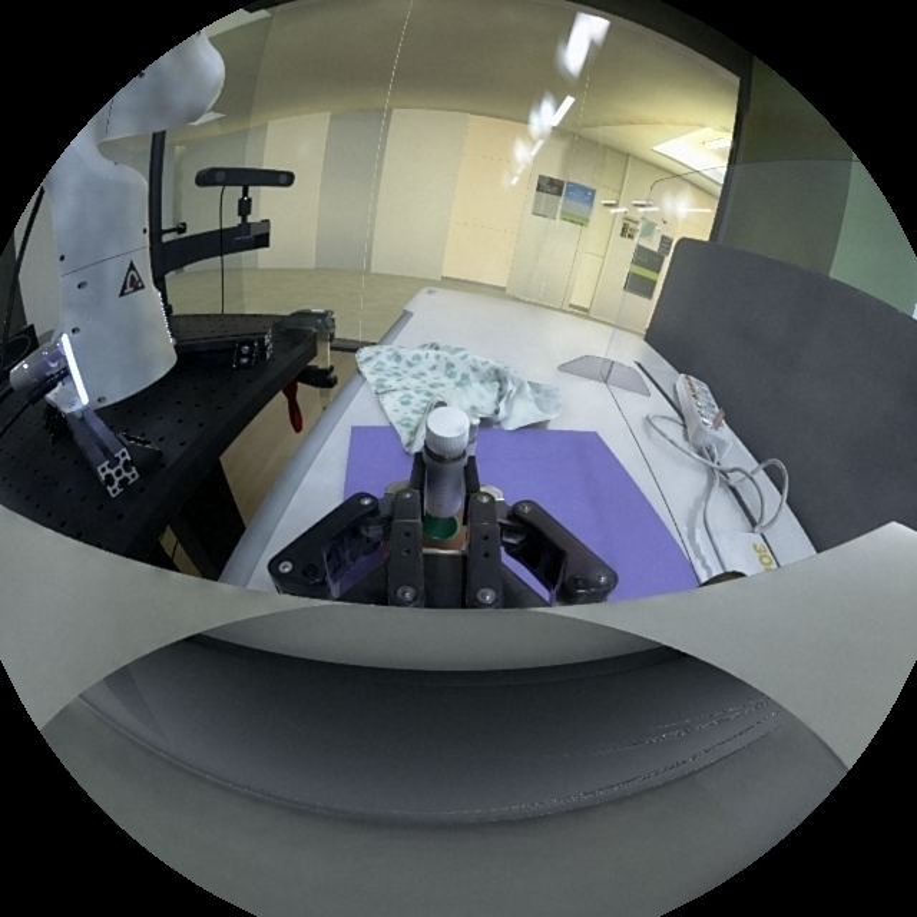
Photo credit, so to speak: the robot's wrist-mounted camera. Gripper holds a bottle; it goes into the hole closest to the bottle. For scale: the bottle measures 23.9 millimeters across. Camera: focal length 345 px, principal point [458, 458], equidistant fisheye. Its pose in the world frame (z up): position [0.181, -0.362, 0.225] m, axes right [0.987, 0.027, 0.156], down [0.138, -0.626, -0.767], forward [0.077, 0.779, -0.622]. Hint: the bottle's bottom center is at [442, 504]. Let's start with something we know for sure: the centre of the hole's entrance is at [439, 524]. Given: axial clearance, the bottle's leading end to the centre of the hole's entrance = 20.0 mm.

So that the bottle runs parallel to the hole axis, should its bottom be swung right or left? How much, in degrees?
left, 3 deg

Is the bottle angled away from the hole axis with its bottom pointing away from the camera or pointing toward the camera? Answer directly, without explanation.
away

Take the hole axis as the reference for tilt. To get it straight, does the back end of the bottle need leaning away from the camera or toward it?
Away from the camera

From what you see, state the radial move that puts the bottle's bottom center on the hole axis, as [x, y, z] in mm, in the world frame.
[0.2, -0.6, 0.0]

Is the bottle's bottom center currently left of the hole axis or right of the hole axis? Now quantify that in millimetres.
left, 0.2 mm

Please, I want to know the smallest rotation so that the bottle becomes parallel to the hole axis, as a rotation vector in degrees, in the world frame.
[-12, 4, 0]

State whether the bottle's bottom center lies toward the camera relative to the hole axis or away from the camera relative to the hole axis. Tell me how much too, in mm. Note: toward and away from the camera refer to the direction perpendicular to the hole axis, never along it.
away, 0.6 mm

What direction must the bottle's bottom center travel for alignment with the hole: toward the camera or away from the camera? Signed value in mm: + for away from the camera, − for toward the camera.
-0.6

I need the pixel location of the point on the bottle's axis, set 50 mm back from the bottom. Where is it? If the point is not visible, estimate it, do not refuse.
[445, 456]

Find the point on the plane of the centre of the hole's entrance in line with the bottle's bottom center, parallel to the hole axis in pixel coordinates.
[438, 523]

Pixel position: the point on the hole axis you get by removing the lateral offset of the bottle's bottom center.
[442, 505]

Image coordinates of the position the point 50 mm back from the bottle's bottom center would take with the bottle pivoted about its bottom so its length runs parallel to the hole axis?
[453, 443]
